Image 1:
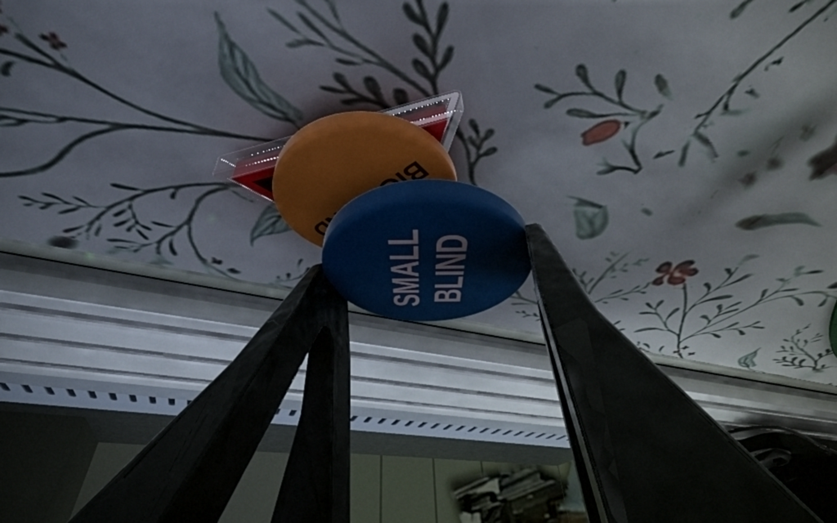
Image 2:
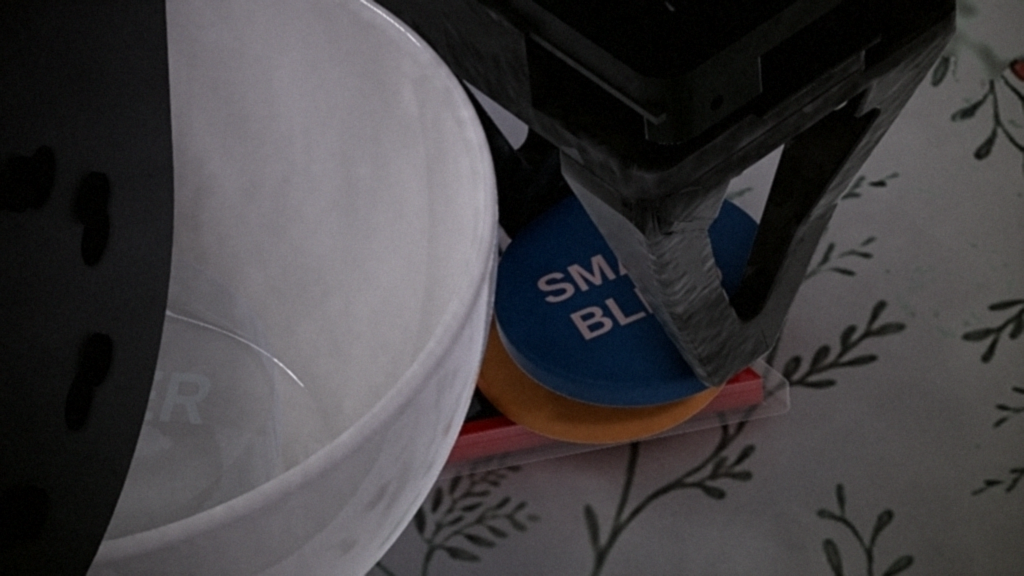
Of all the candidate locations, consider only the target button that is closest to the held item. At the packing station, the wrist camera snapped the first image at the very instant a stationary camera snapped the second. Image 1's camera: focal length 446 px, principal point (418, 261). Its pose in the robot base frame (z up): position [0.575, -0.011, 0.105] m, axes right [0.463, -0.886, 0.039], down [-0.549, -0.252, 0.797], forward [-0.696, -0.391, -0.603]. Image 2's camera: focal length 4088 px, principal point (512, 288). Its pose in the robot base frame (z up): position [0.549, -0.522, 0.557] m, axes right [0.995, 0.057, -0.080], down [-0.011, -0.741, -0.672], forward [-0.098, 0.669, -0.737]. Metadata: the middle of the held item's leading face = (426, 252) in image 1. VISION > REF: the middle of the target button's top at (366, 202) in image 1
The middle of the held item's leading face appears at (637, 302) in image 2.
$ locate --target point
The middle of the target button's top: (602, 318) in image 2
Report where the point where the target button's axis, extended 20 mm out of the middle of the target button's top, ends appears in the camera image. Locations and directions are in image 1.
(364, 262)
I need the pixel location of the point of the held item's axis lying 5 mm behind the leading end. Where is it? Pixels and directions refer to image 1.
(427, 269)
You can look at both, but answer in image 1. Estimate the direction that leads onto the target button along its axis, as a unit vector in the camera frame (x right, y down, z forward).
[-0.04, -0.80, 0.60]
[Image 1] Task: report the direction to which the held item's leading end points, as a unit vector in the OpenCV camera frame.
[0.00, -0.81, 0.59]
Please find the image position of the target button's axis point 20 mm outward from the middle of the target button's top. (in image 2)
(594, 241)
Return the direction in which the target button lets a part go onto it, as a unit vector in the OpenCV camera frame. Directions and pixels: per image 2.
[0.08, 0.67, 0.74]
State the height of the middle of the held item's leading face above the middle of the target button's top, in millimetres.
18.3 mm
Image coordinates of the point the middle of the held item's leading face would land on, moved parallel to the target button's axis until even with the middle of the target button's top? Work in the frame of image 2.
(643, 373)
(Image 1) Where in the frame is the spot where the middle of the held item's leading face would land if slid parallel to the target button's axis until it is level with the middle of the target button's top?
(423, 198)
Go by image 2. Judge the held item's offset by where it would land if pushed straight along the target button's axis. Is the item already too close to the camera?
Yes
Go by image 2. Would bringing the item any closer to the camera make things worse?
Yes
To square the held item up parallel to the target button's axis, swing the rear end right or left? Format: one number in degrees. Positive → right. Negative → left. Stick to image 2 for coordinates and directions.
1
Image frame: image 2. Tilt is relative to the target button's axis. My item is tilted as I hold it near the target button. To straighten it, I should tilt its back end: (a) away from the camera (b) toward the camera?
b
